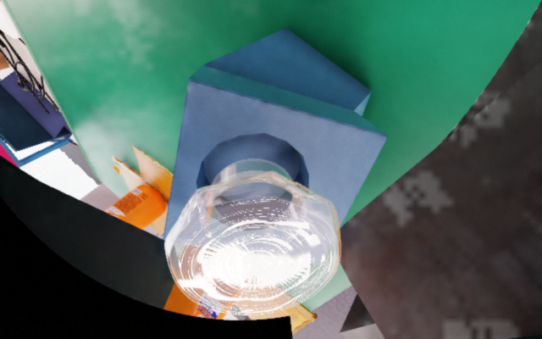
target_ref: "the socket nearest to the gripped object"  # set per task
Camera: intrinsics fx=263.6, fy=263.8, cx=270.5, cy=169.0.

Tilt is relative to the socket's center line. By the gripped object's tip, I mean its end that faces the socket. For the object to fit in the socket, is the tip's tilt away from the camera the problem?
No

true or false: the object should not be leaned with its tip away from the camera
false

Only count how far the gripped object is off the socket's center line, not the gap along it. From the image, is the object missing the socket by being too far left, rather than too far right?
Yes

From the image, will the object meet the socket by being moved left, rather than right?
No

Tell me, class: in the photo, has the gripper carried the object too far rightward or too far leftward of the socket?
It has carried it too far leftward.
